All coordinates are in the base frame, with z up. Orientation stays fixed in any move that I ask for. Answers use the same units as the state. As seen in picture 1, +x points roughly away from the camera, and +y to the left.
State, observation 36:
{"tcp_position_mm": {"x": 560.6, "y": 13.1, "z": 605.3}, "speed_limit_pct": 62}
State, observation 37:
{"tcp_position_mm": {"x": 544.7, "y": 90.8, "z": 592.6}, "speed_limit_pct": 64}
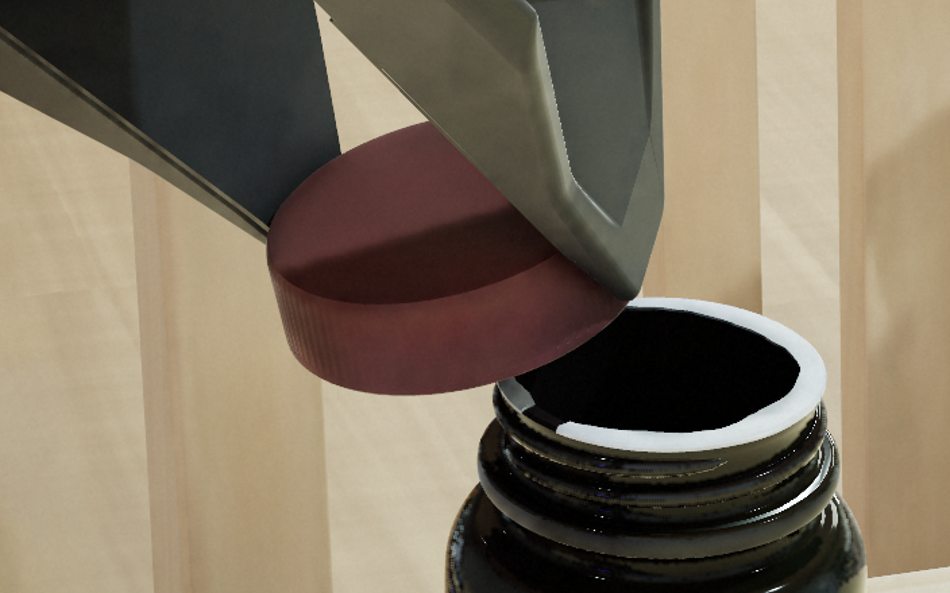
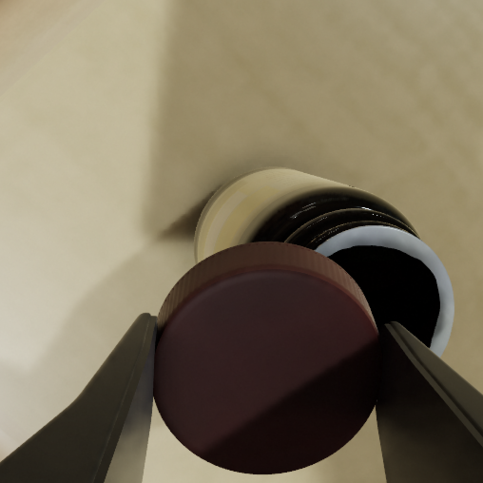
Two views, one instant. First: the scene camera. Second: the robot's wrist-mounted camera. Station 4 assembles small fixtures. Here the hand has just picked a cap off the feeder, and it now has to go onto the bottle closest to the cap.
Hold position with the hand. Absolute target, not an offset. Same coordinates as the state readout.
{"x": 544.7, "y": 90.8, "z": 592.6}
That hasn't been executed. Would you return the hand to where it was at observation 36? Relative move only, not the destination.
{"x": 15.9, "y": -77.7, "z": 12.7}
